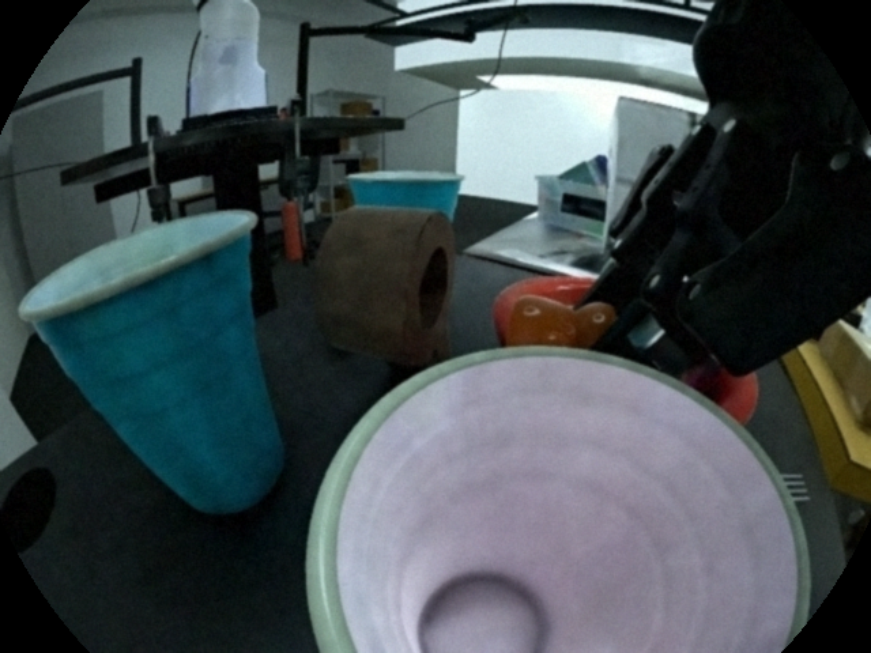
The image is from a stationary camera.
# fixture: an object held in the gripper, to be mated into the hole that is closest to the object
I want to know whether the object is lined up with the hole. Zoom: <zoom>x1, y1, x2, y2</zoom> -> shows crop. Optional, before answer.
<zoom>340, 200, 680, 540</zoom>
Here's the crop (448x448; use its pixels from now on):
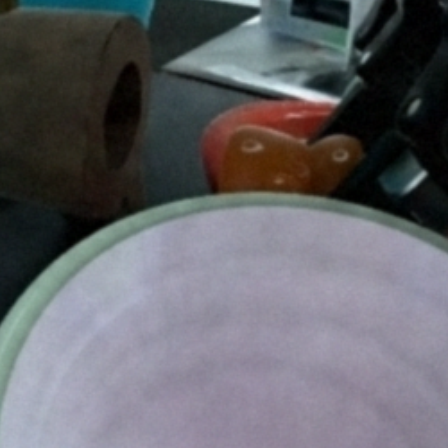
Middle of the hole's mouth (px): [124, 117]
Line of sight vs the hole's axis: 74°
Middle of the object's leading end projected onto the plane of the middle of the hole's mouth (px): [111, 165]

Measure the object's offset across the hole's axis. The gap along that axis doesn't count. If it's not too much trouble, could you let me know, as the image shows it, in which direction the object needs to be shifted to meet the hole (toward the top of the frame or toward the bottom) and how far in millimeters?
Toward the top of the frame, 15.7 mm

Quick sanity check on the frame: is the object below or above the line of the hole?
Below
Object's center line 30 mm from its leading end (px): [320, 193]

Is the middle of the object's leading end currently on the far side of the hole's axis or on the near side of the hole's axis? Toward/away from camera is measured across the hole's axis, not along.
Near side
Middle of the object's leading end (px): [221, 185]

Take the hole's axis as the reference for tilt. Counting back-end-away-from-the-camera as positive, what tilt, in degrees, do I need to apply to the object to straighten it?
4 degrees
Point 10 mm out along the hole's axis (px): [154, 122]
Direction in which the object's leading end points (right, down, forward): [-0.94, -0.07, 0.33]
